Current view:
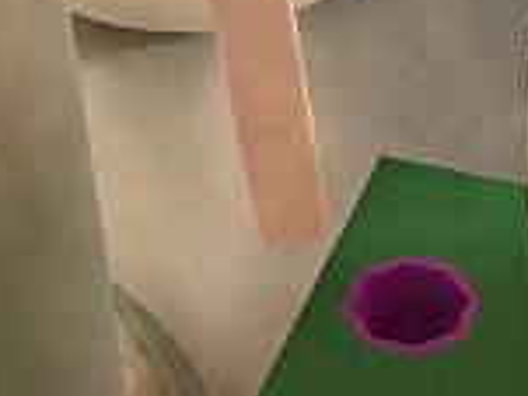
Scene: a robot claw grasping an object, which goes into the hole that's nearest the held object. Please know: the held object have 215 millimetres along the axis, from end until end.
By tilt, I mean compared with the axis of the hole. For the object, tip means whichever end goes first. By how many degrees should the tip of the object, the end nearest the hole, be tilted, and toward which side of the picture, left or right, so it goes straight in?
3.9° to the left

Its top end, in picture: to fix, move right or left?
right

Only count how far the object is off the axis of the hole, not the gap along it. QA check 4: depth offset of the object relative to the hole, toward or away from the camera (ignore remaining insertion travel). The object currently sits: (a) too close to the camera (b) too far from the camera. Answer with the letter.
b

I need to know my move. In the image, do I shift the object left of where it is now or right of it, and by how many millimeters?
Right of it, 9.0 mm

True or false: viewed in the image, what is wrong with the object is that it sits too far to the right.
False
